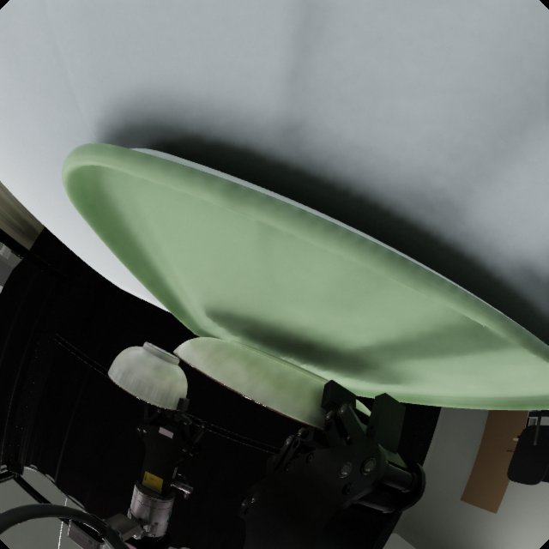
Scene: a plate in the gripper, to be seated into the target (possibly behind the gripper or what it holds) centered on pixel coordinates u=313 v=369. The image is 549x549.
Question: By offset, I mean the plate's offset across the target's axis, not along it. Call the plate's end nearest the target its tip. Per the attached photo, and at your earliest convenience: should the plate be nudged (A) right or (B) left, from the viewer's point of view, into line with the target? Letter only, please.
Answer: A
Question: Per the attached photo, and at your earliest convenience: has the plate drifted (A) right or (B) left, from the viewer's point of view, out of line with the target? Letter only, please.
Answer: B
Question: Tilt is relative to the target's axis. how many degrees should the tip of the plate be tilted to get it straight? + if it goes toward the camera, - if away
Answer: +2°
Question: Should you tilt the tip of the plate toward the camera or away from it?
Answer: toward
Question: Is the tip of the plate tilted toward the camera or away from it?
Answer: away
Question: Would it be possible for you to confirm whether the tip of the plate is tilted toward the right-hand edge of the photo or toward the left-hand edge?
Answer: It is tilted toward the right-hand edge.
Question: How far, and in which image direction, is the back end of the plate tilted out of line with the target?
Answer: 4° to the left
